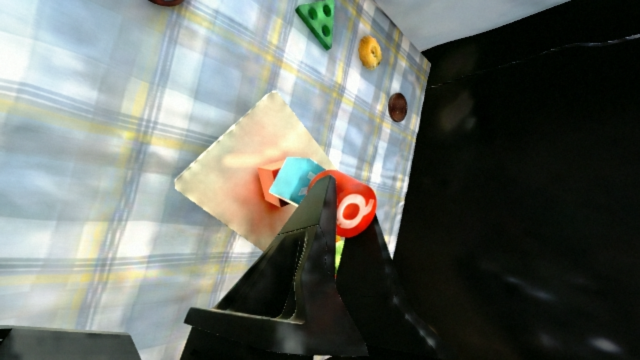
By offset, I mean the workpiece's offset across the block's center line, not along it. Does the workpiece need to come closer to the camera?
Yes.

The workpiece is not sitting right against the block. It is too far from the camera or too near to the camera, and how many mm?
Too far from the camera, by 3.9 mm.

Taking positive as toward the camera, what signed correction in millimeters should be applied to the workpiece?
+3.9 mm

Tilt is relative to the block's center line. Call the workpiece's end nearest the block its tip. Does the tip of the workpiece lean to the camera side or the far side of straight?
It leans to the far side, by 4°.

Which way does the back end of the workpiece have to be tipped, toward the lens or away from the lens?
Away from the lens

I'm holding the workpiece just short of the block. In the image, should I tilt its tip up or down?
Down

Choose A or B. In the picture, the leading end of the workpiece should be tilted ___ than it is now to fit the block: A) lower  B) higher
A
